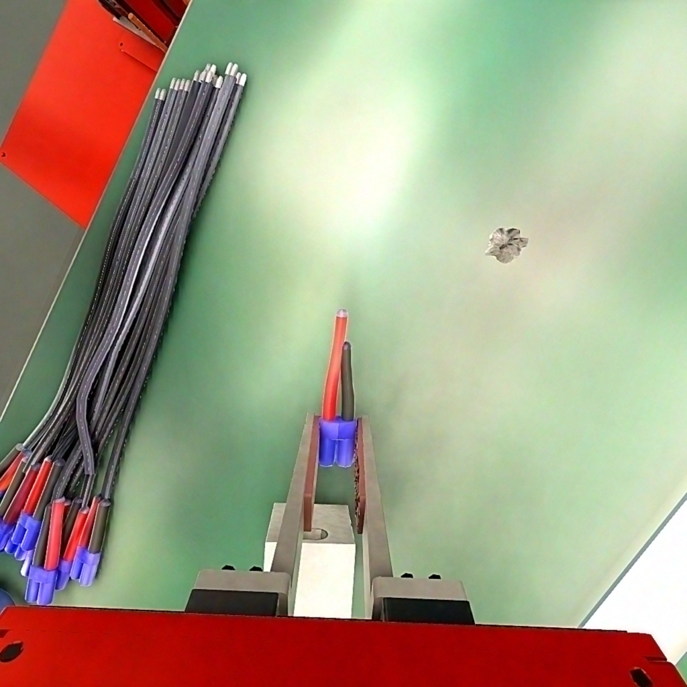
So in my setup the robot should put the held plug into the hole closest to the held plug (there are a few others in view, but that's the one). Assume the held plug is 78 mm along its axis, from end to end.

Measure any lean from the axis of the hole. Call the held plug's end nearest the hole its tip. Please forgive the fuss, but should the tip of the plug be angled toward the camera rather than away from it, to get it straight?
Yes
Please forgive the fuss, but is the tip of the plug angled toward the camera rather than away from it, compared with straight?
No
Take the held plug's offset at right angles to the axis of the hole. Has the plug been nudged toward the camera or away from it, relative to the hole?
Away from it
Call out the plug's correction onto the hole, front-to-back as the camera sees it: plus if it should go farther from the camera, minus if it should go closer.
-4.1 mm
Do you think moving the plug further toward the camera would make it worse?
No
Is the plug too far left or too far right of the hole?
right
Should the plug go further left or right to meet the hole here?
left
